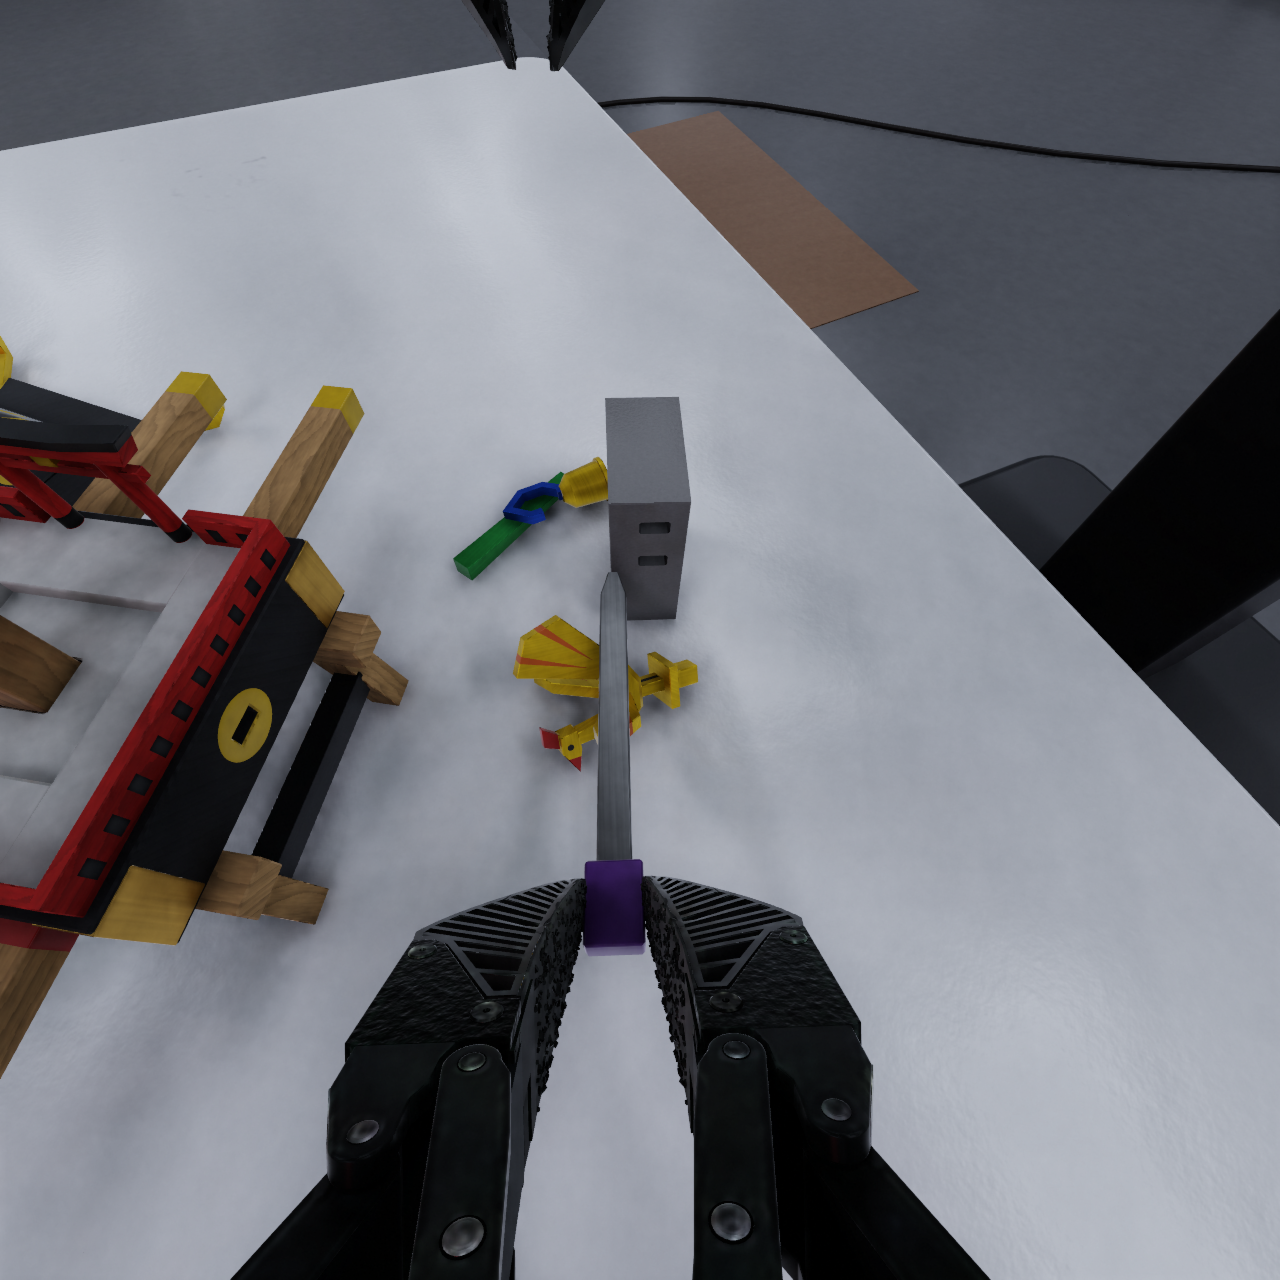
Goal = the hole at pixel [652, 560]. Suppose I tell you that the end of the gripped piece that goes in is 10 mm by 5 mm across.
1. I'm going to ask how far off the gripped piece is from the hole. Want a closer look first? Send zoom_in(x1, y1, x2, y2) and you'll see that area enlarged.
zoom_in(510, 500, 710, 700)
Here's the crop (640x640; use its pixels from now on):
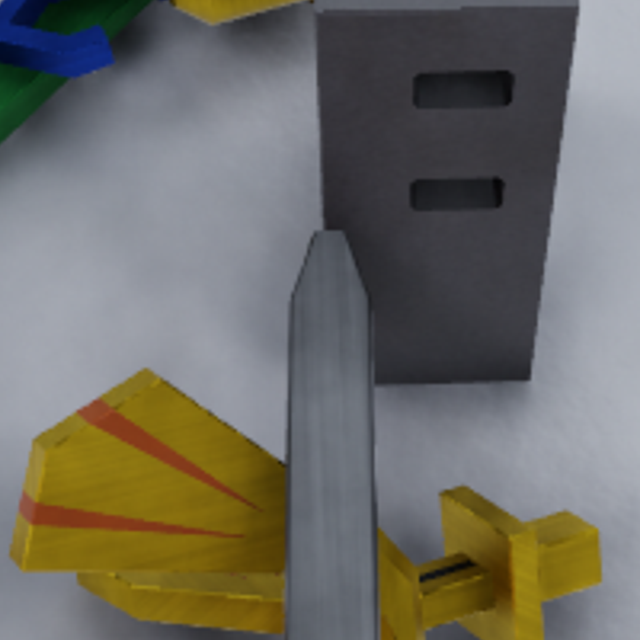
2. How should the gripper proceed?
Tilt the gripped piece's back end 9.1° away from the camera, pivoting on its leading end. Shift the gripped piece 15.7 mm right and 6.5 mm toward the camera. Then push it straight in.
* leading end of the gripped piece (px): [330, 240]
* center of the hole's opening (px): [456, 194]
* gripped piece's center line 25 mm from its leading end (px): [331, 395]
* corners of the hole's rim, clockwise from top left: [410, 179], [504, 177], [501, 208], [409, 211]
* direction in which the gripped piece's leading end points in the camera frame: [-0.03, -0.78, 0.63]
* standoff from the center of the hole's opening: 1.2 mm
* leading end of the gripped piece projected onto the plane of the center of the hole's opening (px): [330, 233]
